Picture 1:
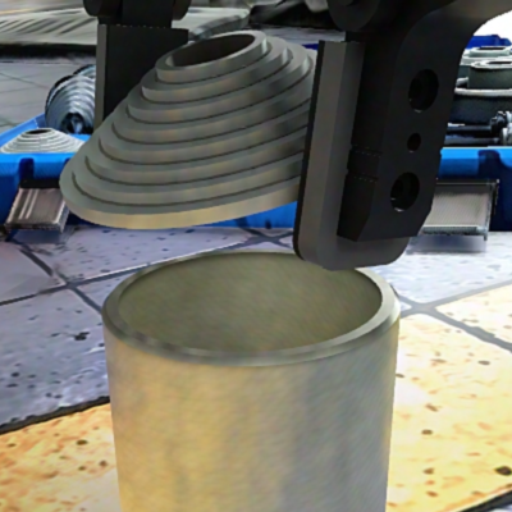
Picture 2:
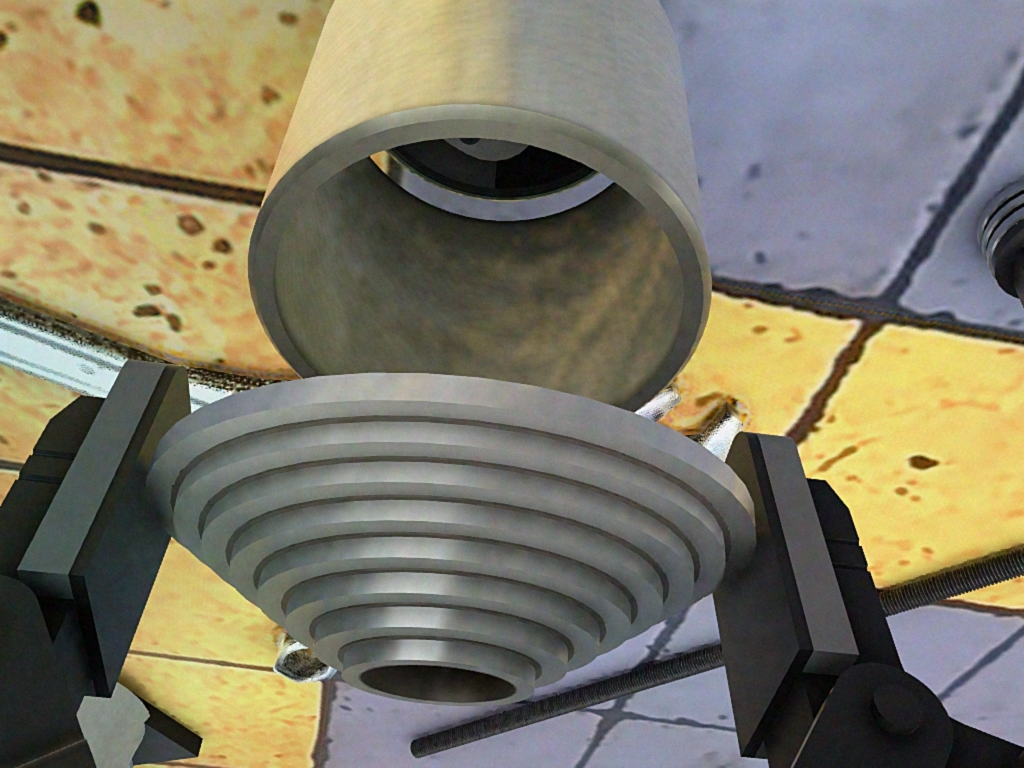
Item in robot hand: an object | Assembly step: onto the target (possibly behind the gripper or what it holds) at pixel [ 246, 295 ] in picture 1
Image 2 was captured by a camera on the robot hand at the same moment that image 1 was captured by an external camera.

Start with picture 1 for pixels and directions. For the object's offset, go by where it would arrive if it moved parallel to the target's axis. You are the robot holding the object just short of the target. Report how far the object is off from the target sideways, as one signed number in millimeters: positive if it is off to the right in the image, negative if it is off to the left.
-3.1 mm

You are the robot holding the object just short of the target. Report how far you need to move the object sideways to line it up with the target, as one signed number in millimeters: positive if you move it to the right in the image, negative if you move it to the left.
+3.1 mm

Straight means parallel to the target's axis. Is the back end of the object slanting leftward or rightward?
It slants leftward.

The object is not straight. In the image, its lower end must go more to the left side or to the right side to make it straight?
left

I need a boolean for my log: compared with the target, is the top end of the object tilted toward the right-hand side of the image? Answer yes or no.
no

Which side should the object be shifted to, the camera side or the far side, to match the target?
The far side, 1.7 mm.

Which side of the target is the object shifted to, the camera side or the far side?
The camera side, 1.7 mm.

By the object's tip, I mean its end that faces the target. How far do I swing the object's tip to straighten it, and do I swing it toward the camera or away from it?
8°, toward the camera

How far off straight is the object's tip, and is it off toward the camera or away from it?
8°, away from the camera
